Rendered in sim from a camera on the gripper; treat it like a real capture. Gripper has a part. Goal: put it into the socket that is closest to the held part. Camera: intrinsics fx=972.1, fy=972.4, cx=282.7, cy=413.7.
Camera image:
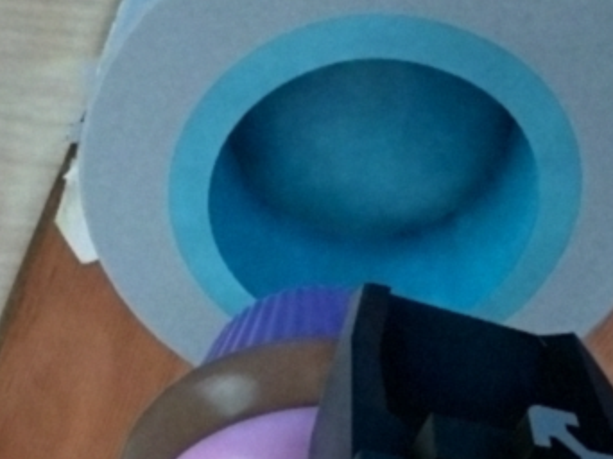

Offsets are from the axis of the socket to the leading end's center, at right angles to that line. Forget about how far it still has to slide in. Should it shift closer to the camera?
Yes
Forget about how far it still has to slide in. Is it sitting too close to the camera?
No
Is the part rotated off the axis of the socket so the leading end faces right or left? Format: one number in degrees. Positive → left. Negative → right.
3
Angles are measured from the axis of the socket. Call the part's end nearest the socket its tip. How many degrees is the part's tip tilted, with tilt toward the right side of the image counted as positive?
-3°
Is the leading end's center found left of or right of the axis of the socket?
Left
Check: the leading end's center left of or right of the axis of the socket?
Left
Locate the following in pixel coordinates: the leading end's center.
[318, 363]
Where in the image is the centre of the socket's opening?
[372, 214]
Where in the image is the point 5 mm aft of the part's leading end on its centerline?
[319, 389]
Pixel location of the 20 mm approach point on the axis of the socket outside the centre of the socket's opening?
[375, 294]
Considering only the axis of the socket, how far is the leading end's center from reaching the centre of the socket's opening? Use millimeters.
31.3 mm
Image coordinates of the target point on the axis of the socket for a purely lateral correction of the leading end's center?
[377, 347]
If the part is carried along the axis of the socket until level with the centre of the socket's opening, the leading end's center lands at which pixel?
[321, 231]
